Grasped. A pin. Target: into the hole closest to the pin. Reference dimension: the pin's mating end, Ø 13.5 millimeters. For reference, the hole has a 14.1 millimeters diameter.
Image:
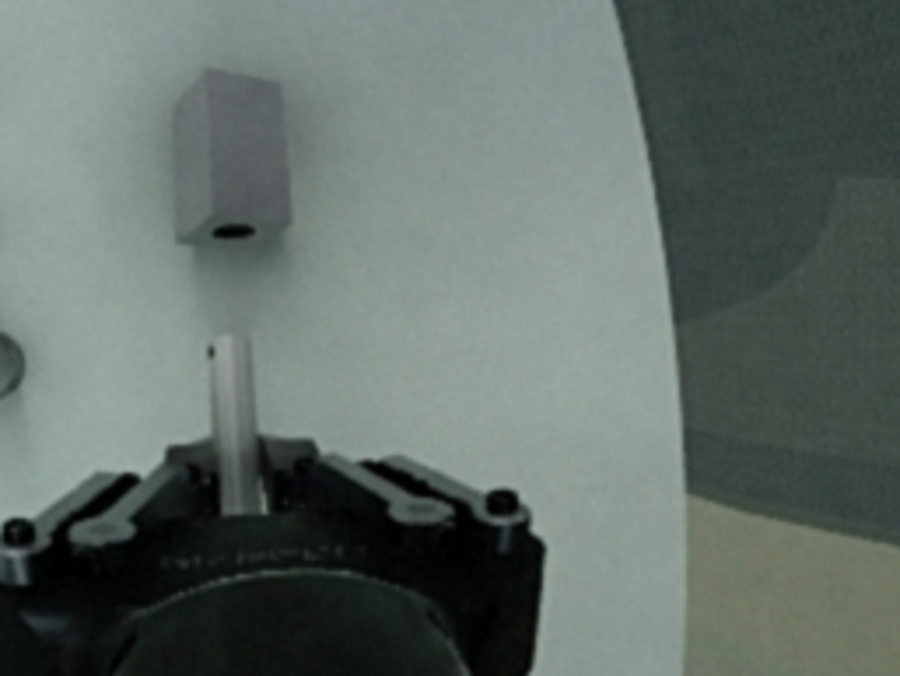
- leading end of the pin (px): (229, 342)
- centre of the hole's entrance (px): (233, 232)
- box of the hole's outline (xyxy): [211, 224, 256, 239]
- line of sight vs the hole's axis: 71.5°
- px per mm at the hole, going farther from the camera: 1.0
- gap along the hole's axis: 0.0342 m
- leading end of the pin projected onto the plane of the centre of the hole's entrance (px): (224, 237)

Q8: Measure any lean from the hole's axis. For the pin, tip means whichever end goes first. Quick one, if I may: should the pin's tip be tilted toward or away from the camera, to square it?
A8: Toward

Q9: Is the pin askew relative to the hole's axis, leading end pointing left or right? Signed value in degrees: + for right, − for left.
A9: -0.7

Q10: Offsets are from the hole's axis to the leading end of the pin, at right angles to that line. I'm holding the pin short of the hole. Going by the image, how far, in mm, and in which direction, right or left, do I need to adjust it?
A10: 2.9 mm, right

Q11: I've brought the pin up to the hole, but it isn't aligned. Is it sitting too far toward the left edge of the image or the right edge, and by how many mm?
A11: The left edge, 2.9 mm

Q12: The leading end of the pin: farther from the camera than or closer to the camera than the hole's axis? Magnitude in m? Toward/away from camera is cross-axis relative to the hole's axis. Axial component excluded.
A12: Hard to tell from this view: probably between 0.0010 m closer and 0.0140 m farther. A closer look or another angle would help.
